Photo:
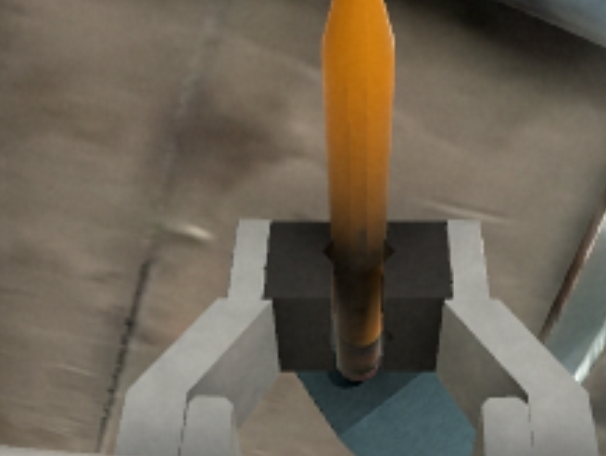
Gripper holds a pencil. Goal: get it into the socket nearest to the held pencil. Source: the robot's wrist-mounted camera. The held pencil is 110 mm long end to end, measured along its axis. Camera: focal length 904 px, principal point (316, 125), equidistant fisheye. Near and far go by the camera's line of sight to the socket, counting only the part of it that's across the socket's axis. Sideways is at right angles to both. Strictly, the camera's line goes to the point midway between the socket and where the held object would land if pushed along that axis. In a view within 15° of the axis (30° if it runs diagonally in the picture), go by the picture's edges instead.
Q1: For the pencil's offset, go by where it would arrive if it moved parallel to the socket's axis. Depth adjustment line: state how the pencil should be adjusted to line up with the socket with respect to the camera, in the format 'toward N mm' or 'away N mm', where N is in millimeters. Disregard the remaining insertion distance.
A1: away 3.6 mm

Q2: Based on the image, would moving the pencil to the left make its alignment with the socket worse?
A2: No

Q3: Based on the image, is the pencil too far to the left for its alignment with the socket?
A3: No

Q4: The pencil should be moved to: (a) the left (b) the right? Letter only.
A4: a

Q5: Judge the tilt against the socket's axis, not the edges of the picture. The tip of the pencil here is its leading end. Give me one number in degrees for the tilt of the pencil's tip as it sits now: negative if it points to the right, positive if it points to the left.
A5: +14°

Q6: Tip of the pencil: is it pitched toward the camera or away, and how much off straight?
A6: Away, 24°

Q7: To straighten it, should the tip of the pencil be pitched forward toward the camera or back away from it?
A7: The tip should be pitched forward toward the camera.

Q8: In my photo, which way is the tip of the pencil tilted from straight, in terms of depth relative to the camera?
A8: Away from the camera
